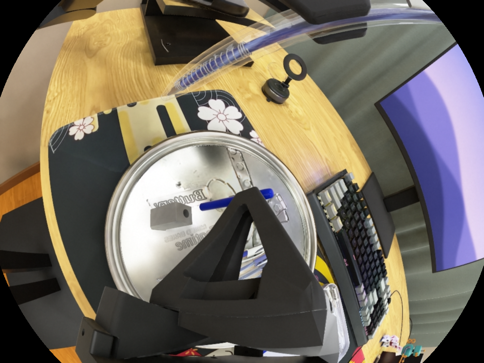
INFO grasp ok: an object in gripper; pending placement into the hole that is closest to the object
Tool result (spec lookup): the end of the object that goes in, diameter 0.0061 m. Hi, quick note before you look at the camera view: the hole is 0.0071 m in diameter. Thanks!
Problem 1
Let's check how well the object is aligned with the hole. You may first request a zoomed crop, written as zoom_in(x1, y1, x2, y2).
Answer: zoom_in(160, 160, 260, 260)
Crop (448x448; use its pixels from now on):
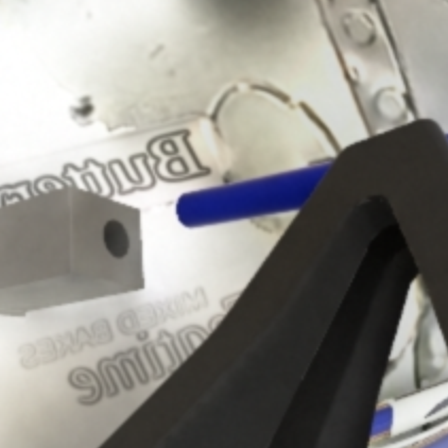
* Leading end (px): (187, 210)
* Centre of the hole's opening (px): (116, 238)
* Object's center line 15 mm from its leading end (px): (257, 197)
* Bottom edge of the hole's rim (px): (121, 258)
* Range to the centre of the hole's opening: 14.7 cm
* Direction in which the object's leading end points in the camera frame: [-0.85, 0.23, 0.48]
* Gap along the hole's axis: 19.1 mm
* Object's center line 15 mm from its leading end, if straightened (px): (264, 190)
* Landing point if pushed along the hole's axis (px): (103, 232)

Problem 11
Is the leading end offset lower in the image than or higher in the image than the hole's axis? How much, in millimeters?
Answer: 1.6 mm higher

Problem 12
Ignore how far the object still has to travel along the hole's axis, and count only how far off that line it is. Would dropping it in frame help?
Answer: Yes

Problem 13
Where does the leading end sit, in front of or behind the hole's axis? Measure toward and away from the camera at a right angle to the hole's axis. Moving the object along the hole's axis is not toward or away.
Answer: In front

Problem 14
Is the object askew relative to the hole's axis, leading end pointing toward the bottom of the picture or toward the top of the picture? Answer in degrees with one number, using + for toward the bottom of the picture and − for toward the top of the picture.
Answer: -3

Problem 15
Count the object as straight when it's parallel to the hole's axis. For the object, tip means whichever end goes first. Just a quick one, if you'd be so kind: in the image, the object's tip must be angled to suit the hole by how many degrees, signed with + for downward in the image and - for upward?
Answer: +3°

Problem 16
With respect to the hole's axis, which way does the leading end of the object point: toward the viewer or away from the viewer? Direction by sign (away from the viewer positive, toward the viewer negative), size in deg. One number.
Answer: 9

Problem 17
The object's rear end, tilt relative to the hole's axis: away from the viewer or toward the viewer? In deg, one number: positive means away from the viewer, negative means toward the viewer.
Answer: -9
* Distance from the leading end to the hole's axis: 3.6 mm
